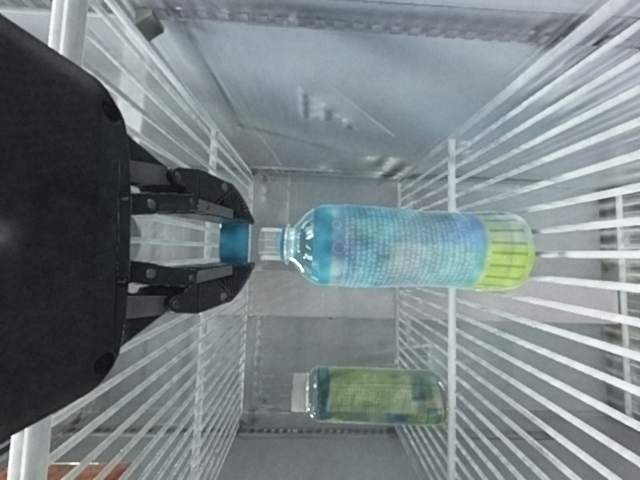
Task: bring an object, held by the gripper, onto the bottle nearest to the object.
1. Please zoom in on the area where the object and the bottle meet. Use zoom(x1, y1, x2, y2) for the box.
zoom(190, 180, 290, 280)
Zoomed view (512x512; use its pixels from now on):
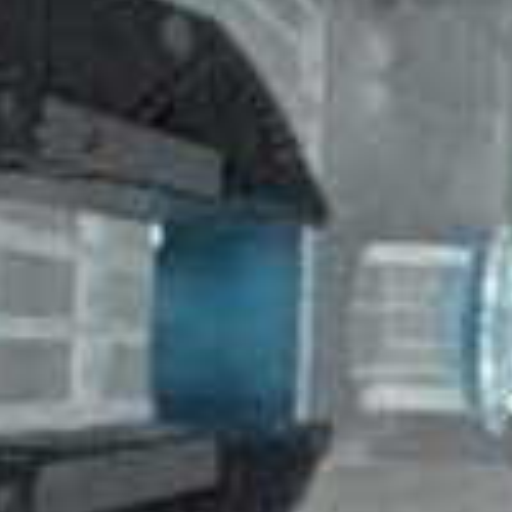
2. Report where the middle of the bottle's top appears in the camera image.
(368, 325)
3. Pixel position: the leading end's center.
(300, 323)
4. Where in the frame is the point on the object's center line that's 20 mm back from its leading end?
(158, 321)
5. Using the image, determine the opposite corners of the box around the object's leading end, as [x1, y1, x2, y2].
[297, 220, 303, 426]
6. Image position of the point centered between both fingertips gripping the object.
(254, 323)
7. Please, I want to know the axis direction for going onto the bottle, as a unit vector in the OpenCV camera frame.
[1.00, 0.04, 0.04]
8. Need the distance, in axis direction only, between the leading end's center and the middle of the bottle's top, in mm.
9.7 mm
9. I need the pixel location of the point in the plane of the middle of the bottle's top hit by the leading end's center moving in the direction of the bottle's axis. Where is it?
(363, 326)
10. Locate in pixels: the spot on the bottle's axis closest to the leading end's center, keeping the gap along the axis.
(305, 322)
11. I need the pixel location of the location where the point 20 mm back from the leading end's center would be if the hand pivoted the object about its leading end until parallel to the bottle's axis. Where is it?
(168, 319)
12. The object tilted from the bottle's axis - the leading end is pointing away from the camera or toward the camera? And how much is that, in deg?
away, 16.5°
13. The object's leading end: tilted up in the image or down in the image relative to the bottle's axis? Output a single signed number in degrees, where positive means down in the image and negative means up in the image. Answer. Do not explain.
-1.4
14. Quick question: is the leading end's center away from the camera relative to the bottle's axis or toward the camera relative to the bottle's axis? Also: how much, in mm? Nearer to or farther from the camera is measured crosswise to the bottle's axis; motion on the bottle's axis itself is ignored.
Unclear from this view: probably between 15.0 mm toward and 1.0 mm away. I'd look again from closer, or from another side.
